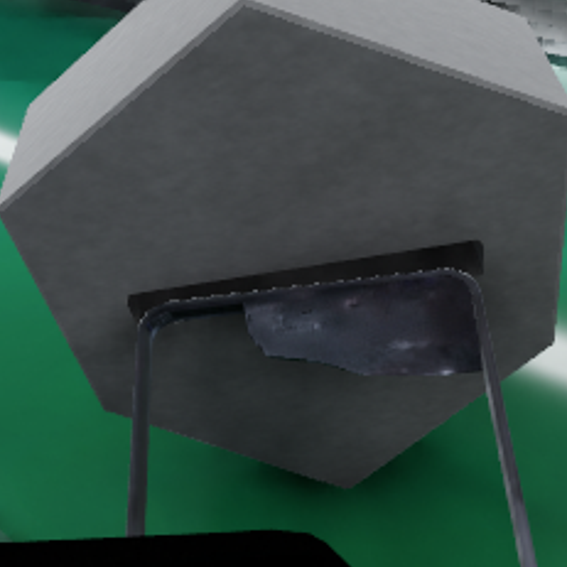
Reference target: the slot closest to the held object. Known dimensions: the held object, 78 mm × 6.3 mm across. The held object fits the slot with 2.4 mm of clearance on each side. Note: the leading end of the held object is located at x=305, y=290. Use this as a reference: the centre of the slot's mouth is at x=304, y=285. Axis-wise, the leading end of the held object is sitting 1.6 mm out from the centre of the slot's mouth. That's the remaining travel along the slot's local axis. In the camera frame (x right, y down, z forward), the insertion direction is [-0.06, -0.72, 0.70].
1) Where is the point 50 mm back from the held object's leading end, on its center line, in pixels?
x=320, y=499
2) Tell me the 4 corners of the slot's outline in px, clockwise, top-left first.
x=123, y=295, x=483, y=238, x=483, y=274, x=137, y=328
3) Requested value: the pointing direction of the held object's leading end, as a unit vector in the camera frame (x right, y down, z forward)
[-0.06, -0.85, 0.52]
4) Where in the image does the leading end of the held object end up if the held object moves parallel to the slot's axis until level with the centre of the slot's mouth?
x=305, y=286
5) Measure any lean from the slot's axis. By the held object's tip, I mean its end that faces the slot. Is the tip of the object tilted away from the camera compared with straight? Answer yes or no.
no
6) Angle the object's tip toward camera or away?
away
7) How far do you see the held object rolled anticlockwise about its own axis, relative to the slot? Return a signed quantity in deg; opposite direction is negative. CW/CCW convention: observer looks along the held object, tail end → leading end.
-1
